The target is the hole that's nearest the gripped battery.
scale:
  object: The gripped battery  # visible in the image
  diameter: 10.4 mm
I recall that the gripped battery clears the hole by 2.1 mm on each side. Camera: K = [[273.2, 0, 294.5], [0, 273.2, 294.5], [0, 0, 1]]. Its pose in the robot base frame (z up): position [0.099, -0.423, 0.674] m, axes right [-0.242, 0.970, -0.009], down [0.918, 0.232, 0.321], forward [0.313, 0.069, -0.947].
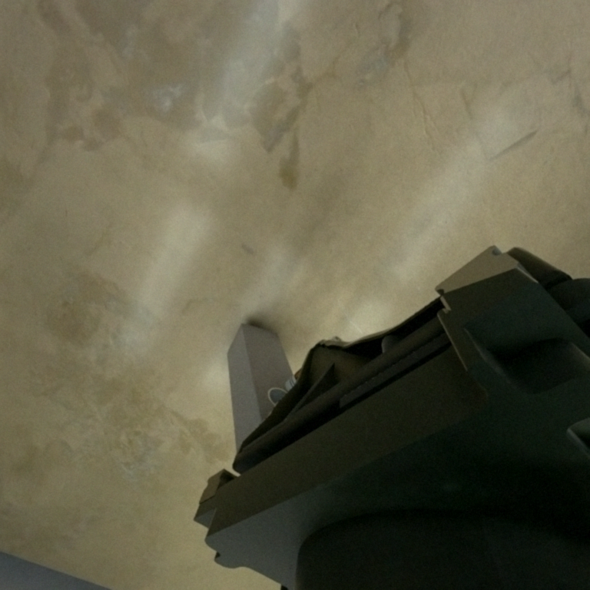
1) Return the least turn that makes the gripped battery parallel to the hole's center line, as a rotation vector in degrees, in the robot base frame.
[0, -1, 14]

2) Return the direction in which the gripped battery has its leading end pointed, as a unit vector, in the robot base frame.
[0.89, -0.45, -0.02]

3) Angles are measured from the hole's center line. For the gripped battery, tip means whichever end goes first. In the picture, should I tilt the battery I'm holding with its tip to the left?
No

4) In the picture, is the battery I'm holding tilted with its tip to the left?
Yes

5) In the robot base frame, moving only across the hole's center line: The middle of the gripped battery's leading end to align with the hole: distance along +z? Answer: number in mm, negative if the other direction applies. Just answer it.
5.0

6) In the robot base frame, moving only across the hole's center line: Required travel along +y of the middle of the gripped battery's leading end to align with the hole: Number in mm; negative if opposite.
-4.3

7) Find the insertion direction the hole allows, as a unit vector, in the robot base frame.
[0.98, -0.22, 0.00]

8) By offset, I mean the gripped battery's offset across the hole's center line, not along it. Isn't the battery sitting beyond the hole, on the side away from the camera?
Yes

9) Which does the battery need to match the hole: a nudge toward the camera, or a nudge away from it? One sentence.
It needs a nudge toward the camera.

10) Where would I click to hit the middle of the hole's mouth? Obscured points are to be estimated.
(280, 398)

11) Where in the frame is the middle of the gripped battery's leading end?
(291, 389)

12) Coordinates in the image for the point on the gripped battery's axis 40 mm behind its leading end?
(338, 344)

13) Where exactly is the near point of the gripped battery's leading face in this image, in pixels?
(289, 393)

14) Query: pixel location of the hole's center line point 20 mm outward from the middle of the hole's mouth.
(296, 371)

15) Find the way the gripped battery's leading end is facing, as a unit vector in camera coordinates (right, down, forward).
[-0.65, 0.71, 0.27]

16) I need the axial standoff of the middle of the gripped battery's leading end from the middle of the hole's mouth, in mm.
4.7 mm

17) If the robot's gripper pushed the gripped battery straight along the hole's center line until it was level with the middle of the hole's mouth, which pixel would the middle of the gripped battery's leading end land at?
(287, 395)
